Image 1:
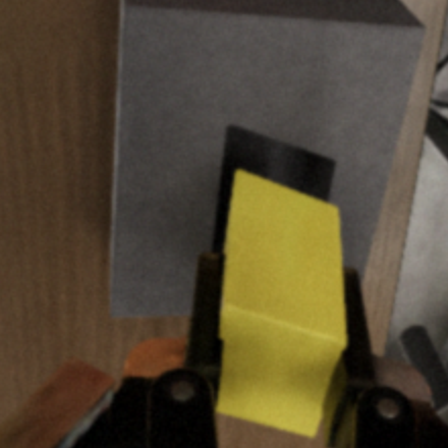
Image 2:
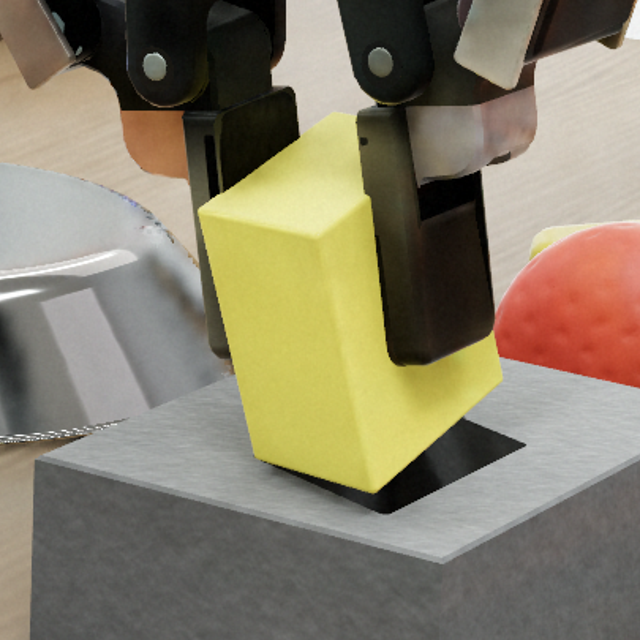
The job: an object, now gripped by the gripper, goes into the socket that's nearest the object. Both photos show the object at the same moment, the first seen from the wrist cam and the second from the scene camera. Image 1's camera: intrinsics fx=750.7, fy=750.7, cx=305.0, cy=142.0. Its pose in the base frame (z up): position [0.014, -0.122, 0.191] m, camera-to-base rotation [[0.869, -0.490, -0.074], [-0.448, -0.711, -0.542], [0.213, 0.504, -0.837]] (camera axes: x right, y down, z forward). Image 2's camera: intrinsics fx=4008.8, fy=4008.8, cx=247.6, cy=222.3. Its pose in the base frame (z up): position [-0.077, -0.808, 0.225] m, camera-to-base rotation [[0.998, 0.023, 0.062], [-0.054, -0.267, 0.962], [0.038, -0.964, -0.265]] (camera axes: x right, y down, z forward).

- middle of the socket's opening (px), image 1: (272, 210)
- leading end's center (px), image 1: (277, 240)
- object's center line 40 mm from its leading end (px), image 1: (274, 377)
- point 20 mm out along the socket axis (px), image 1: (286, 259)
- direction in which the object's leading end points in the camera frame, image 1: [-0.01, -0.65, 0.76]
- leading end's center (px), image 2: (380, 420)
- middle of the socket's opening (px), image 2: (391, 450)
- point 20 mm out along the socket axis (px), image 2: (397, 323)
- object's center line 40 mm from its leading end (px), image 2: (325, 171)
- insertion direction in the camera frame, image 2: [-0.04, 0.96, 0.26]
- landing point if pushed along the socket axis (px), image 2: (378, 460)
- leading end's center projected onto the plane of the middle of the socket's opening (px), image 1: (273, 226)

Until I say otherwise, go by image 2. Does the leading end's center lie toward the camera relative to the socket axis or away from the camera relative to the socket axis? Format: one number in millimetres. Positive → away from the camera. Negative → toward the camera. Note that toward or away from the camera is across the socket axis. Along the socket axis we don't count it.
-4.8

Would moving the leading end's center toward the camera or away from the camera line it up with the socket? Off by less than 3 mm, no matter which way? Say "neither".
away

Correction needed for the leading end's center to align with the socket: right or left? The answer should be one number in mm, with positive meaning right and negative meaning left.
+1.8

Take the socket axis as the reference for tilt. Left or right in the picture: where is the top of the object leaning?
Left

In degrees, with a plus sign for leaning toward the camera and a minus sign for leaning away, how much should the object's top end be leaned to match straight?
-5°
